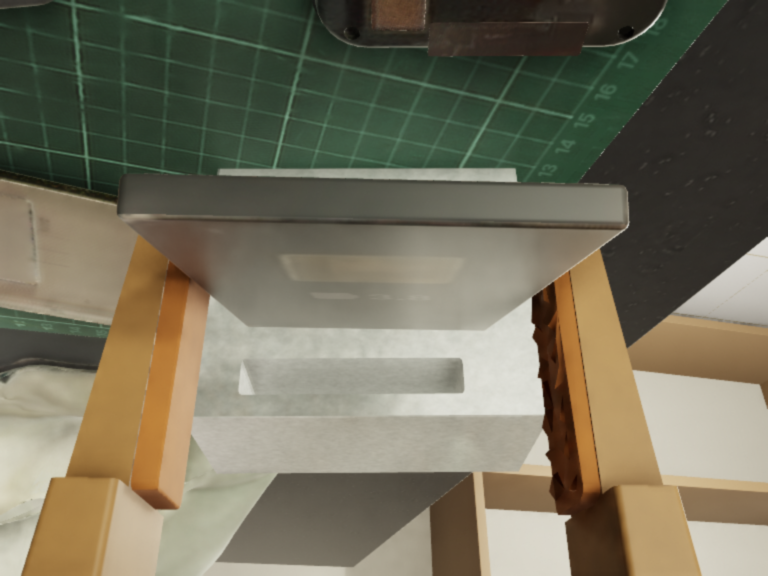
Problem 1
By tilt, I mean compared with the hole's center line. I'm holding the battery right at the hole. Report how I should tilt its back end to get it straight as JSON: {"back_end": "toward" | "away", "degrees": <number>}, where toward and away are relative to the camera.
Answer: {"back_end": "away", "degrees": 21}
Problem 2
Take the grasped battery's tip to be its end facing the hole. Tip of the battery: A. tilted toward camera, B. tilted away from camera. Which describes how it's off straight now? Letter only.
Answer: B
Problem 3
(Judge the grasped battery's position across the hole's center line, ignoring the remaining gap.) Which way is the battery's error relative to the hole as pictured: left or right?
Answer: Right
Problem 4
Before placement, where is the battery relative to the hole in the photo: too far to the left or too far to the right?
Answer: It's too far to the right.
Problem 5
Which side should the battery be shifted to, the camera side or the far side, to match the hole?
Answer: The far side, 1 mm.
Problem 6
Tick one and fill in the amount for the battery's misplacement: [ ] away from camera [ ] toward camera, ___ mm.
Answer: Toward camera, 1 mm
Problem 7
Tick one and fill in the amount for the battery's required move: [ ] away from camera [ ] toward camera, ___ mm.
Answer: Away from camera, 1 mm
